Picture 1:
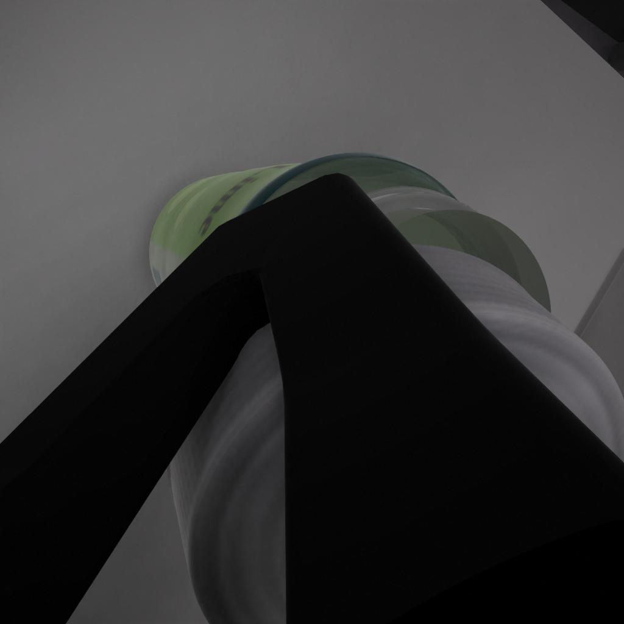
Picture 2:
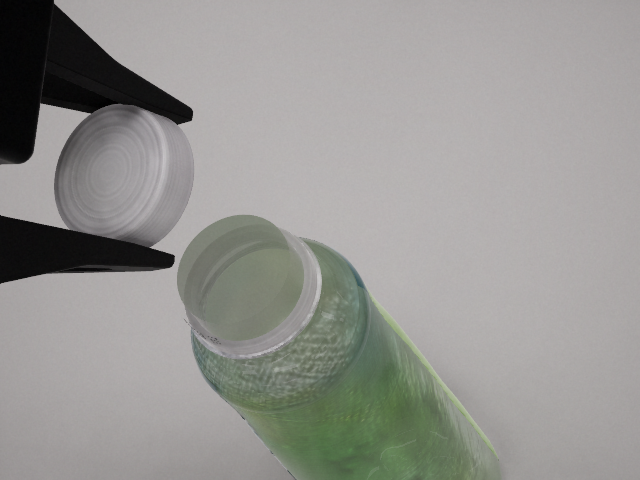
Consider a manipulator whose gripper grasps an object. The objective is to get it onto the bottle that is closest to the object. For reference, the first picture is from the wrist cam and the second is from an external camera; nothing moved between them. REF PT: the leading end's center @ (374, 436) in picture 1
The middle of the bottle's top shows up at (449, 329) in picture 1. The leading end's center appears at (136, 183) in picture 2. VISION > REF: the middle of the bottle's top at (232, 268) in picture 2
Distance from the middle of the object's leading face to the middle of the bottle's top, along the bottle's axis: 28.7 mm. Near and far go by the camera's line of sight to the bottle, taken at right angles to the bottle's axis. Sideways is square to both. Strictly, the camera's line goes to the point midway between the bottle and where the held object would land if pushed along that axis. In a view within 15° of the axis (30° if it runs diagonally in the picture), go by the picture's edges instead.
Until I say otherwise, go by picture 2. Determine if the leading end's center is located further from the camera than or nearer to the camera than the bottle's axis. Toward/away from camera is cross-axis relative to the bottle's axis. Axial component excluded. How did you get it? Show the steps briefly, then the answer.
Picture 2: leading end at (136, 183), bottle at (232, 268)
Picture 1: leading end at (374, 436), bottle at (449, 329)
Let g be the gap along the axis, d the offset away from picture 2's camera, and s the offset to the right in picture 2
s ≈ -4.9 mm
In picture 2 it looks 35.4 mm out along the axis: 0.57 g + 0.82 d = 35.4
In picture 1 it looks -3.4 mm out along the axis: 0.49 g - 0.82 d - 0.29 s = -3.4
Solving: g = 28.8 mm, d = 23.1 mm
Answer: further
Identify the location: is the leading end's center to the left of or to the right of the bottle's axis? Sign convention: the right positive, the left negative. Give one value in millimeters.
-4.9
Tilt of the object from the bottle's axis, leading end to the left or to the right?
right
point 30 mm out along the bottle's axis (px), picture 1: (584, 376)
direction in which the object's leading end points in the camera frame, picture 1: [-0.27, -0.44, 0.86]
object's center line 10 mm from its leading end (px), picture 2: (114, 174)
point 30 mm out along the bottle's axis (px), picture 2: (192, 220)
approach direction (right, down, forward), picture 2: [0.34, 0.45, 0.83]
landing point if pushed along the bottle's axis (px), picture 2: (176, 229)
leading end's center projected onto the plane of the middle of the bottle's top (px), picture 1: (294, 372)
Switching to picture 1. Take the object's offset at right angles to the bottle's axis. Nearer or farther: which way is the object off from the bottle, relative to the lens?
Nearer
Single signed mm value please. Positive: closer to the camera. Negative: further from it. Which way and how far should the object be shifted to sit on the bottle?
-18.3
